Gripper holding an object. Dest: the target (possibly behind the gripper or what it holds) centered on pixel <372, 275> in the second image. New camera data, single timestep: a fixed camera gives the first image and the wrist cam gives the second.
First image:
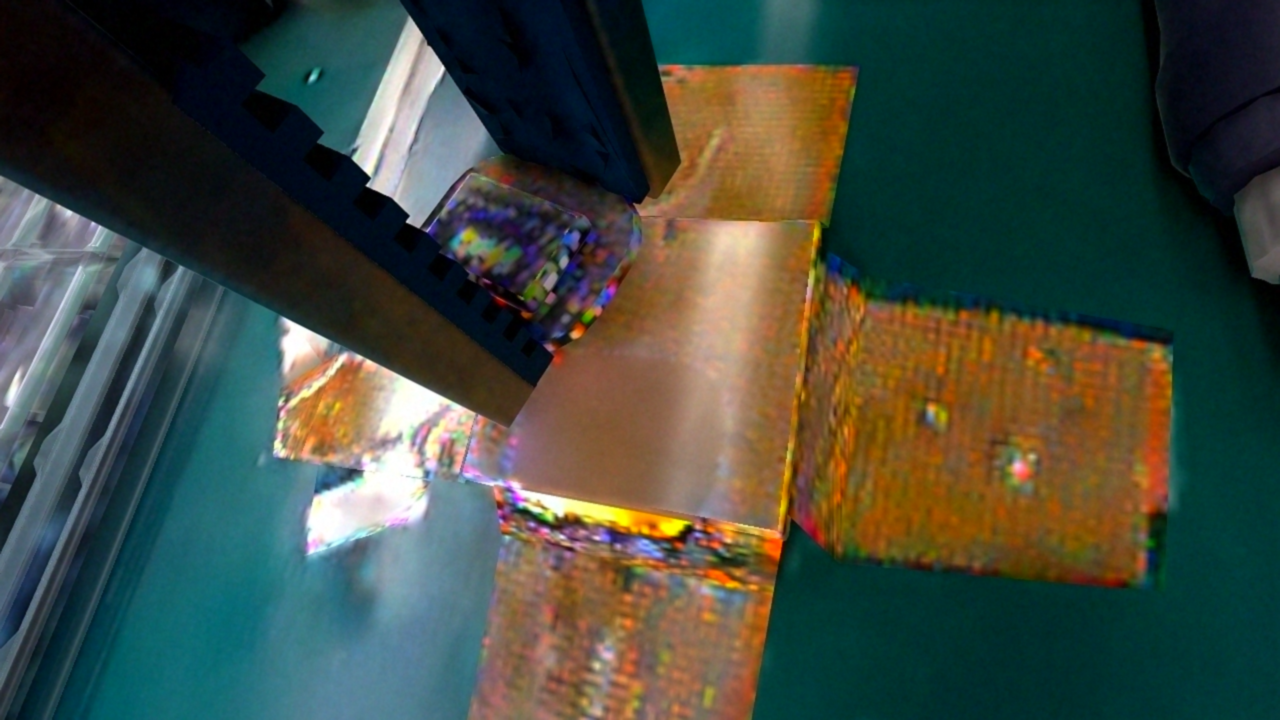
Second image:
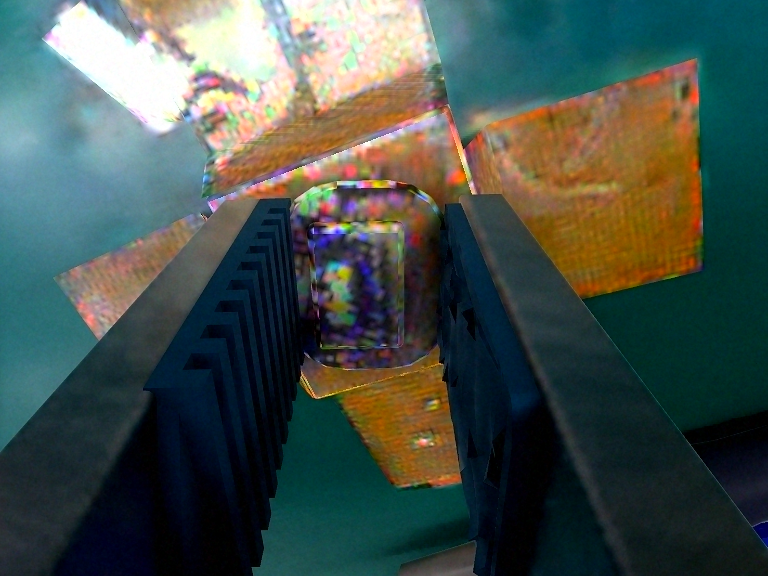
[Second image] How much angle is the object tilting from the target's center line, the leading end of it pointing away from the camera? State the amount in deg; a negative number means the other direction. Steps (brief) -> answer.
Leading end at (366, 280)
10 mm back along its center line: (364, 315)
If it were straight, that would be at (360, 317)
The difference has a component of 2.5 px nearer to the camera
At about 6.88 px/mm, that's 2.5 / 6.88 = 0.4 mm
Its back end leans asin(0.4 / 10) = 2° that way, so its leading end points further from the camera
=> +2
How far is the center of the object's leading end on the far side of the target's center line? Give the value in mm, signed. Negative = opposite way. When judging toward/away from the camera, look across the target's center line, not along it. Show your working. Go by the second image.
The second image: leading end at (366, 280), target at (372, 275)
The first image: leading end at (520, 247), target at (636, 349)
Let g be the gap along the axis, d the offset away from the second image's camera, and s the offset to the right in the second image
s ≈ -0.8 mm
In the second image it looks 0.9 mm out along the axis: 0.45 g + 0.89 d + 0.01 s = 0.9
In the first image it looks 18.1 mm out along the axis: 0.44 g - 0.88 d + 0.19 s = 18.1
Solving: g = 21.6 mm, d = -9.9 mm
=> -9.9
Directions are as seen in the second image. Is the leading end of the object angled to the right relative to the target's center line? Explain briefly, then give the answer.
Leading end at (366, 280)
10 mm back along its center line: (364, 315)
If it were straight, that would be at (360, 317)
The difference has a component of 3.9 px to the right
At about 8.03 px/mm, that's 3.9 / 8.03 = 0.5 mm
Its back end leans asin(0.5 / 10) = 3° that way, so its leading end points to the left
=> No
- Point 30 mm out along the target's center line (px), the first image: (552, 247)
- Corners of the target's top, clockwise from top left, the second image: (199, 197), (450, 101), (526, 344), (313, 404)
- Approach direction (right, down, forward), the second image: [0.04, -0.47, 0.88]
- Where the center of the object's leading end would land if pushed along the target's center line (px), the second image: (375, 224)
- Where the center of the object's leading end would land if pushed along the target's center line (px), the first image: (585, 318)
